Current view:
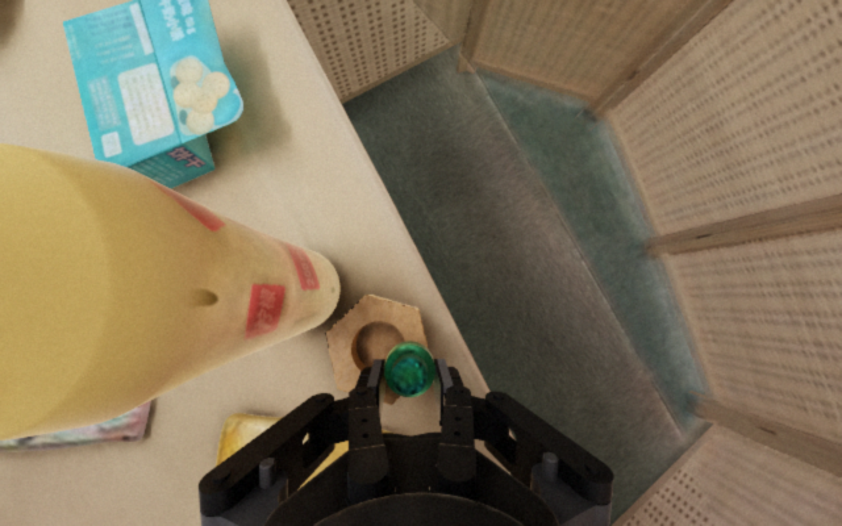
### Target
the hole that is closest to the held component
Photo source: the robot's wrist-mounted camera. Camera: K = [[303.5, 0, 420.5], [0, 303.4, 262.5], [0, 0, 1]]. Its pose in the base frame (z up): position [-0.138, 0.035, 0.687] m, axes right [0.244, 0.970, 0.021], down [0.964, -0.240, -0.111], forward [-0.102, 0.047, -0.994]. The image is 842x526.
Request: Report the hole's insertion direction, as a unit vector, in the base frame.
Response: [0.00, 0.00, -1.00]

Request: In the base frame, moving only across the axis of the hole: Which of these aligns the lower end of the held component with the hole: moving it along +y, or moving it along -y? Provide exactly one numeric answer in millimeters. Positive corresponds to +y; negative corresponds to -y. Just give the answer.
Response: -17.8

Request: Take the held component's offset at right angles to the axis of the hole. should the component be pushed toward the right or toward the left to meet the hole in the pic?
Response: toward the left

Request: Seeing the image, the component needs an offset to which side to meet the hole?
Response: The left

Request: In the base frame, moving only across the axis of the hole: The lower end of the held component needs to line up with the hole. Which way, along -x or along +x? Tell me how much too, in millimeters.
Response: -x, 14.9 mm

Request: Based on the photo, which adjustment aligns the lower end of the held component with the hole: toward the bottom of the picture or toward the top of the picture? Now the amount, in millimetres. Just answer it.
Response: Up, 10.1 mm

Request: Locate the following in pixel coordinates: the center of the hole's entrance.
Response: (378, 348)

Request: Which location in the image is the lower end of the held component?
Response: (409, 365)

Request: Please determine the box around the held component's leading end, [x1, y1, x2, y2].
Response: [385, 340, 433, 390]

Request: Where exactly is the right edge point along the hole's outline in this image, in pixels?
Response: (405, 348)

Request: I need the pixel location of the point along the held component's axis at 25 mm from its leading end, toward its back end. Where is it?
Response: (409, 375)

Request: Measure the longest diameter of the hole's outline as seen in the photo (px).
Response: 56 px

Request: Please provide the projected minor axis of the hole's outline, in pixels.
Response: 54 px

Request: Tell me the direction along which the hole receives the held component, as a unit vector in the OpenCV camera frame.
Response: [-0.02, 0.11, 0.99]

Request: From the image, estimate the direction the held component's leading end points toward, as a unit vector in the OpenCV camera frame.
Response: [-0.03, 0.11, 0.99]

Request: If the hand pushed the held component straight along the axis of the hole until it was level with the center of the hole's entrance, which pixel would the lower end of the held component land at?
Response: (409, 364)
